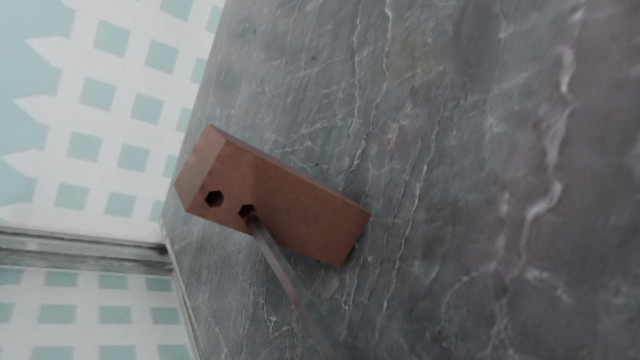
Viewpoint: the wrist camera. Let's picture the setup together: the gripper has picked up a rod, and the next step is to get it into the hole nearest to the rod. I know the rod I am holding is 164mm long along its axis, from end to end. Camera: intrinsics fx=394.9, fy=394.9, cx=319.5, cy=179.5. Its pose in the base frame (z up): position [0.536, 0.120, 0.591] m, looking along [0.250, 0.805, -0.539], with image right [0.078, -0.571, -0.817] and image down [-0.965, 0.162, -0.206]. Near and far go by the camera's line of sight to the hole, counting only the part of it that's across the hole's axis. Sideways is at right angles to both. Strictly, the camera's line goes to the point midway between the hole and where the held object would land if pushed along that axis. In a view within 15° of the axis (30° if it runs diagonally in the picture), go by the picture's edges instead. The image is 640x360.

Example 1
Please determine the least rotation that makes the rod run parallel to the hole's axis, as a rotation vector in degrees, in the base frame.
[-3, 2, 7]
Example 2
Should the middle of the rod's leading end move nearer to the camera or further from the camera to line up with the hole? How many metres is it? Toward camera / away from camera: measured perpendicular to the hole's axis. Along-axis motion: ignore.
0.0023 m nearer
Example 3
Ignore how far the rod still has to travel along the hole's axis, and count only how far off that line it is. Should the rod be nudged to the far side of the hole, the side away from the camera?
No
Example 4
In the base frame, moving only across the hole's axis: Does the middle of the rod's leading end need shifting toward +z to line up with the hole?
Yes
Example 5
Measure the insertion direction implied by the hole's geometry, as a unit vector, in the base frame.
[0.49, 0.87, 0.00]
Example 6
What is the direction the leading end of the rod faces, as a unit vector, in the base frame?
[0.59, 0.80, 0.07]
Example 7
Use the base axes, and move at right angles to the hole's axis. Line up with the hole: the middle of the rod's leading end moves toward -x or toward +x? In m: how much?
0.0016 m +x
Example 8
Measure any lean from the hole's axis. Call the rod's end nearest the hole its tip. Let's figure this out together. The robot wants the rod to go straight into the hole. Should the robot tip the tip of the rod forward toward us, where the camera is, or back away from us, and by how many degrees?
Back away from us, 7 degrees.
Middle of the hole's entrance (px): [247, 212]
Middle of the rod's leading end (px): [252, 221]
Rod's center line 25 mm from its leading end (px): [282, 269]
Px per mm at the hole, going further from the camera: 2.6
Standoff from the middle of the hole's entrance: 0.0025 m
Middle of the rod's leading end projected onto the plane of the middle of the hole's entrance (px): [250, 217]
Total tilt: 8 deg
